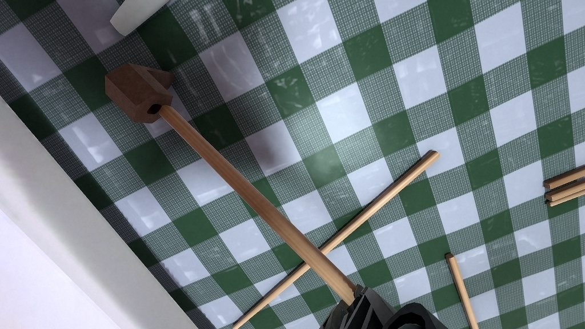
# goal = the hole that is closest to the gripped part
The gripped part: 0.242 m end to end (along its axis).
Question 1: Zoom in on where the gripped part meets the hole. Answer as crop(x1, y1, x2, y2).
crop(130, 80, 230, 180)
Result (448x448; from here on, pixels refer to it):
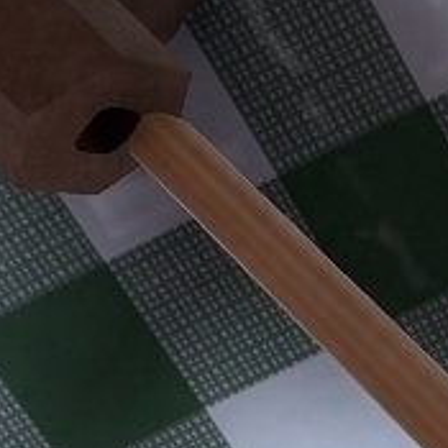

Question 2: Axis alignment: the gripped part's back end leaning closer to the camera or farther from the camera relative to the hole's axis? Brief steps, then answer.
If it were straight, the gripped part would be seen about 60° from end-on
It's seen about 44° from end-on
Its back end leans 60 - 44 = 16° closer to the camera, so its leading end points farther from the camera
=> closer
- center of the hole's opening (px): (108, 130)
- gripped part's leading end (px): (154, 133)
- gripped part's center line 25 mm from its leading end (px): (288, 265)
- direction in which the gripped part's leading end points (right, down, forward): [-0.73, -0.63, 0.28]
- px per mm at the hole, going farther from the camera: 5.4
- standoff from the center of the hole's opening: 3.7 mm
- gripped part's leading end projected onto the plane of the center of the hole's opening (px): (132, 110)
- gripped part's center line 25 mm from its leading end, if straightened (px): (311, 288)
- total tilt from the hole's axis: 16 deg
